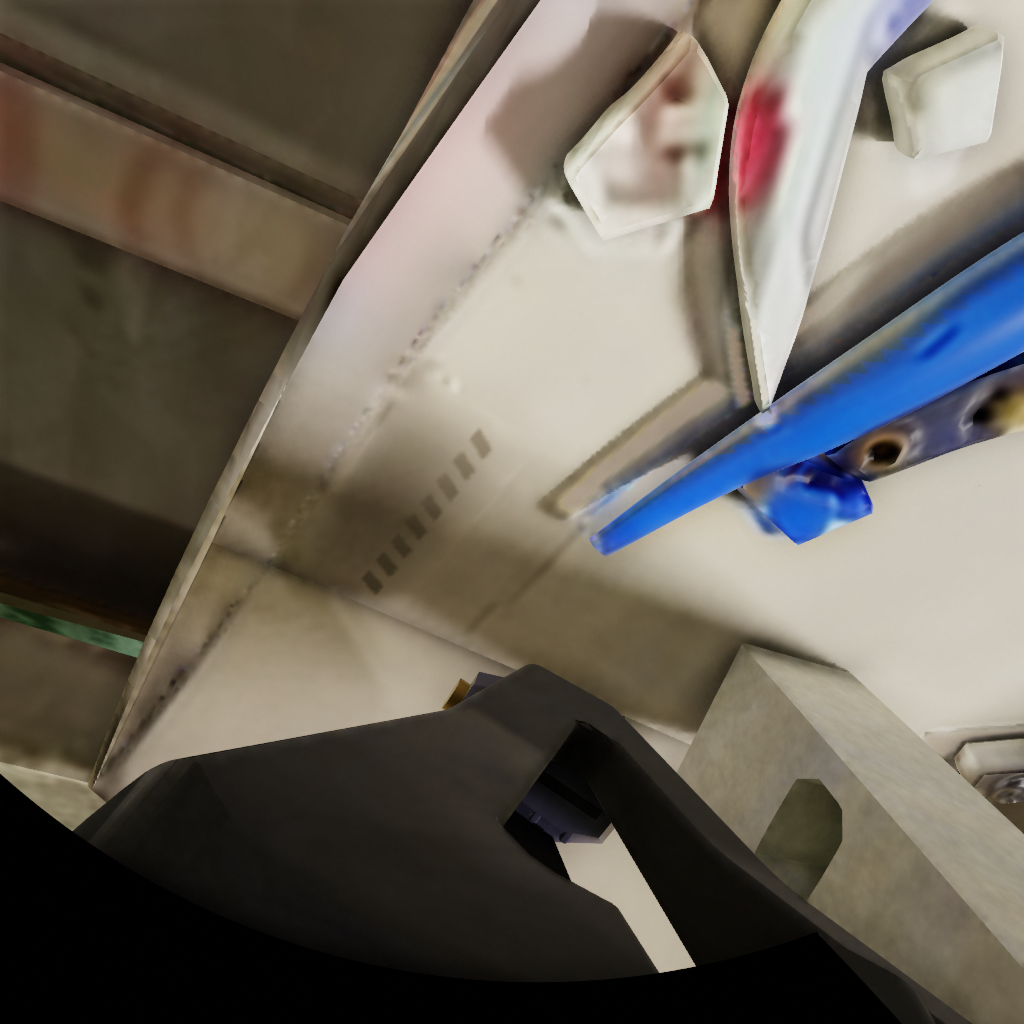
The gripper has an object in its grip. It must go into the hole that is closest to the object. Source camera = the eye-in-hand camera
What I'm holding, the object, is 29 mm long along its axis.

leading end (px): [622, 809]
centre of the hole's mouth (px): [795, 846]
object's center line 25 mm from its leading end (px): [473, 707]
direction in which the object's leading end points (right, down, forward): [0.83, 0.56, -0.01]
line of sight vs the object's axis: 70.7°
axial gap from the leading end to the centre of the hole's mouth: 24.5 mm
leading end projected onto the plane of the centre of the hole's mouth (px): [771, 840]
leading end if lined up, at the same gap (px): [640, 814]
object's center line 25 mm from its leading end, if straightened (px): [451, 773]

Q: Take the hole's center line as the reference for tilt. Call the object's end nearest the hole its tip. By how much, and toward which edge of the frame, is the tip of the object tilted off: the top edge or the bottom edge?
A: 20.9° toward the bottom edge

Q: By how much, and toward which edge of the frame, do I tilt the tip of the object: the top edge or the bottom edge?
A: 20.9° toward the top edge

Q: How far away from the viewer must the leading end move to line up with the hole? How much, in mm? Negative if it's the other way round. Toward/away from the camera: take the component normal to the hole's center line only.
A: -5.1

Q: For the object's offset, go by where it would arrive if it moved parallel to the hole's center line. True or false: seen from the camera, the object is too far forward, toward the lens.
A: False

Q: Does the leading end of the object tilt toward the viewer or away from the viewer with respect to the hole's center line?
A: toward
